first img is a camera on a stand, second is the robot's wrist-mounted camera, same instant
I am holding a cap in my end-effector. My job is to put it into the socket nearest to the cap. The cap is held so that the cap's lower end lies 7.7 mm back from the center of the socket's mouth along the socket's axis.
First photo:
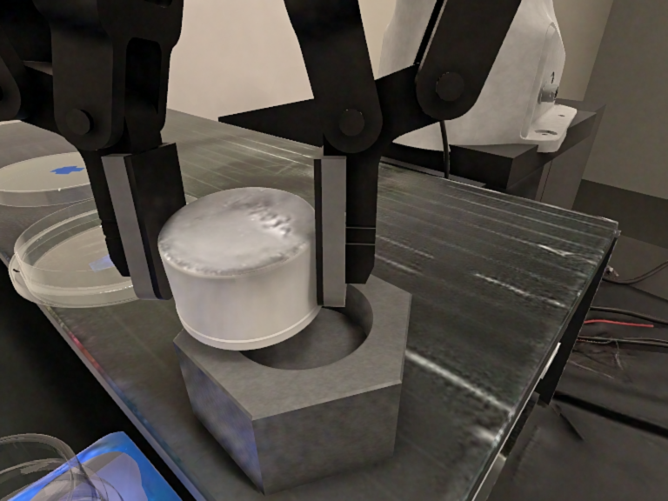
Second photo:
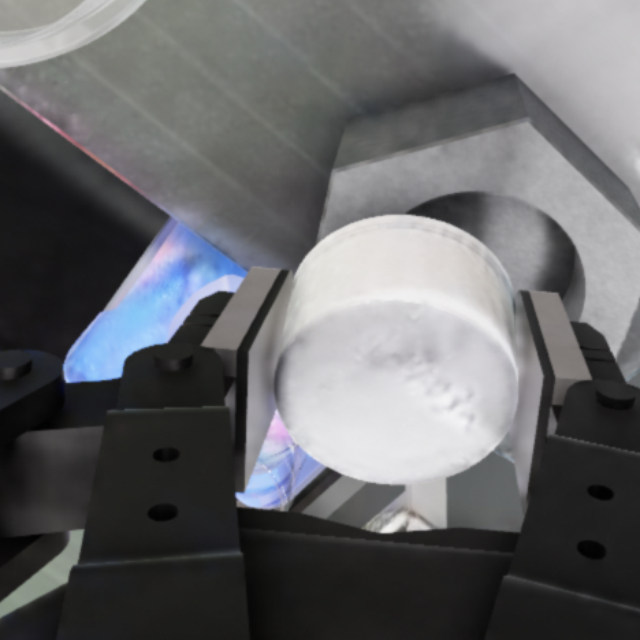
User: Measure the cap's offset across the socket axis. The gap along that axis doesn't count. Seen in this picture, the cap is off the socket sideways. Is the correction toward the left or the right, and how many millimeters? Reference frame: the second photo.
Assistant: Toward the right, 13.1 mm
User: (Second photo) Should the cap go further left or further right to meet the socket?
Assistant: right
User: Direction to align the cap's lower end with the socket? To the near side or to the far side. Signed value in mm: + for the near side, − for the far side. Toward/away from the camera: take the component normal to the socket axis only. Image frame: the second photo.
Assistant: -0.8
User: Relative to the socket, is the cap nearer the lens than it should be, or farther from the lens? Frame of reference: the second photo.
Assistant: Nearer
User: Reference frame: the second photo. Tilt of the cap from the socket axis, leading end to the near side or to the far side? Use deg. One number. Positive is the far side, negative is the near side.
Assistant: -7
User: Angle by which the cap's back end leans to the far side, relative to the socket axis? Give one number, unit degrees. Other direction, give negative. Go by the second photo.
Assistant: 7
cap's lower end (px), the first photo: (253, 292)
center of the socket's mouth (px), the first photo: (301, 314)
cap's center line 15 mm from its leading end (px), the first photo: (245, 250)
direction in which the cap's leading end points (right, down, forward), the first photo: [0.01, 0.79, 0.61]
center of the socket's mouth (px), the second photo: (473, 295)
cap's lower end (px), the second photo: (401, 312)
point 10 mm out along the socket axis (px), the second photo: (475, 322)
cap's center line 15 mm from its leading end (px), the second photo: (398, 365)
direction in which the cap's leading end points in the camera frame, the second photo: [0.04, -0.53, 0.85]
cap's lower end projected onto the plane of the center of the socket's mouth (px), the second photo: (403, 291)
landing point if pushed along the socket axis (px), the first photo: (256, 313)
